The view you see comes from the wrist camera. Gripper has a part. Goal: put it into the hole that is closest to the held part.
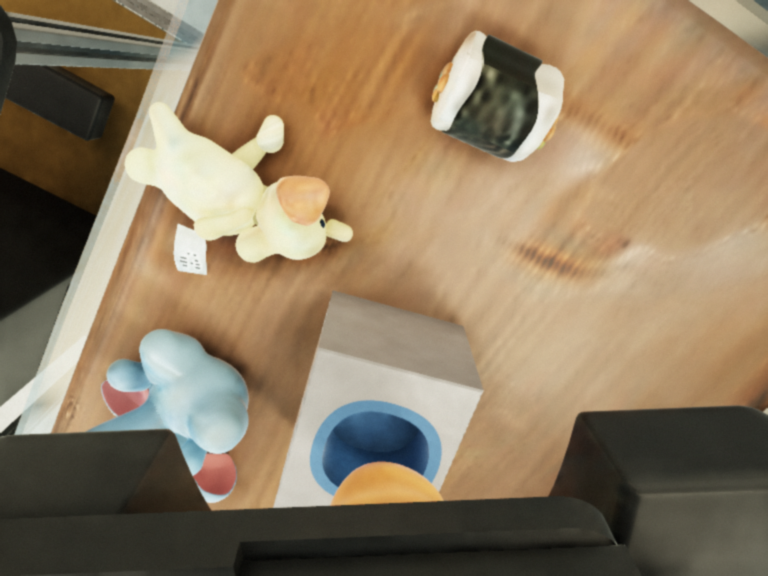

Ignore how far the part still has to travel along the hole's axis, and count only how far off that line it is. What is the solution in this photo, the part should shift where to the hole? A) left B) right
A

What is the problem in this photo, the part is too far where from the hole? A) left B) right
B

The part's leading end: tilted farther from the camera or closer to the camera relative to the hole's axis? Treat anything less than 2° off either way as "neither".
Farther

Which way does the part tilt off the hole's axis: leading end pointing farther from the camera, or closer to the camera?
Farther
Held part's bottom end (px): (385, 514)
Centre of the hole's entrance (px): (375, 457)
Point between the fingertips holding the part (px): (381, 516)
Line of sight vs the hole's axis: 41°
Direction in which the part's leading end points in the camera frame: [0.00, -0.16, 0.99]
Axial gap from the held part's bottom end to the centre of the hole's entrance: 27.0 mm
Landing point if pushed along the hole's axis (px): (385, 456)
